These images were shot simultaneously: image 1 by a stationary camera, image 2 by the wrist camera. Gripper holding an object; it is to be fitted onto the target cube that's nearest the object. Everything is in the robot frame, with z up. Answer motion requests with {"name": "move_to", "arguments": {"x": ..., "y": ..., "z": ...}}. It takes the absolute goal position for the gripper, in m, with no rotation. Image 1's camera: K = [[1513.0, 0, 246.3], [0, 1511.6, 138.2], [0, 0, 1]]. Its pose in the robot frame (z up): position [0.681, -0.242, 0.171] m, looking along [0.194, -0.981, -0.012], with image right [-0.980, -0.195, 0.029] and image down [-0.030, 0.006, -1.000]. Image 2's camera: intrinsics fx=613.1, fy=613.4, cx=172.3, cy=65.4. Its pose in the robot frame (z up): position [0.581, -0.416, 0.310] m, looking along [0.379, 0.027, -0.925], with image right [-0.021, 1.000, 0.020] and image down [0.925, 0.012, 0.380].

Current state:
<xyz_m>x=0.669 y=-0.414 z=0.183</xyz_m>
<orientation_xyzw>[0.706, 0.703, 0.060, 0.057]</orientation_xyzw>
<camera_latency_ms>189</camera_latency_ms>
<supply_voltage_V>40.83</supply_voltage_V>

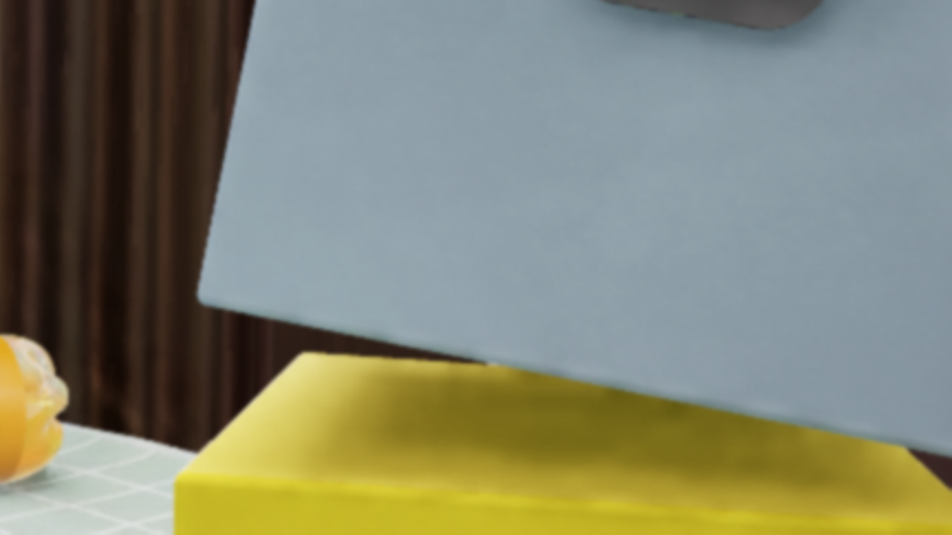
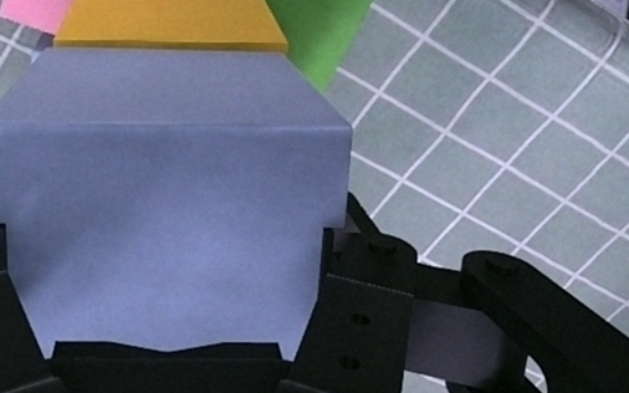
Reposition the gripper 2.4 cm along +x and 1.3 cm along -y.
{"name": "move_to", "arguments": {"x": 0.693, "y": -0.427, "z": 0.183}}
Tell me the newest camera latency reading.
189 ms
